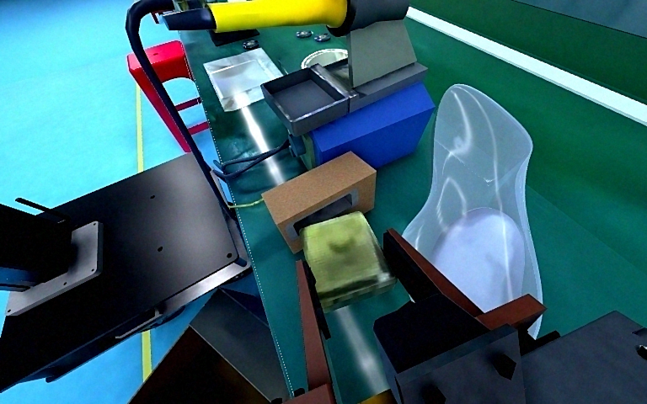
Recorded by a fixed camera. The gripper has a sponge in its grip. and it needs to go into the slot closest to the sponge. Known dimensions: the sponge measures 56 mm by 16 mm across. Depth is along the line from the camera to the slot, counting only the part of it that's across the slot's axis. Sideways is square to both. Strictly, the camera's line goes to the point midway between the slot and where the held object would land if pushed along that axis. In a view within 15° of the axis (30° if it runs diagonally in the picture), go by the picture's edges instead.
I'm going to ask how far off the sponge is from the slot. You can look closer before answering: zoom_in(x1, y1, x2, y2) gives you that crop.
zoom_in(240, 170, 420, 350)
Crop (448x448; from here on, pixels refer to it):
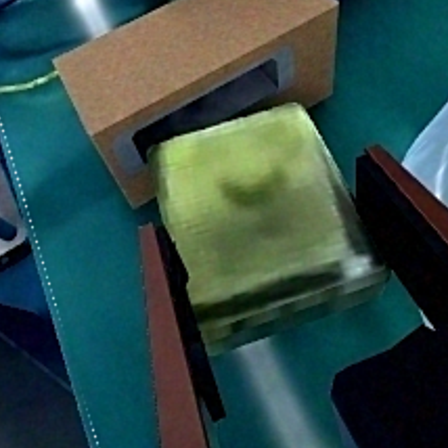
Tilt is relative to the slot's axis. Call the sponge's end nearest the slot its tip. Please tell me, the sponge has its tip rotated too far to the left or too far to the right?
Too far to the right.
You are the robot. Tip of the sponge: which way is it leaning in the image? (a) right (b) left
a
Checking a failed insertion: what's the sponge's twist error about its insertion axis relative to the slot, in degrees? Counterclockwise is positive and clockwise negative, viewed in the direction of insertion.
-3°
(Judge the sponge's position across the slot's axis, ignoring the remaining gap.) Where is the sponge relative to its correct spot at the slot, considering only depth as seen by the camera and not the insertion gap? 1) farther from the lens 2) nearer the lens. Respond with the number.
1
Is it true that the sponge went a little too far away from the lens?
Yes
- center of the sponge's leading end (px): (224, 133)
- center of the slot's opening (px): (210, 110)
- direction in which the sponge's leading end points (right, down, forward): [-0.28, -0.69, 0.67]
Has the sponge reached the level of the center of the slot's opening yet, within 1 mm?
no
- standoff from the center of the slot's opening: 10.2 mm
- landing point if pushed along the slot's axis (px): (210, 114)
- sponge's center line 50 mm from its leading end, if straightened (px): (313, 251)
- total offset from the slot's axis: 2.3 mm
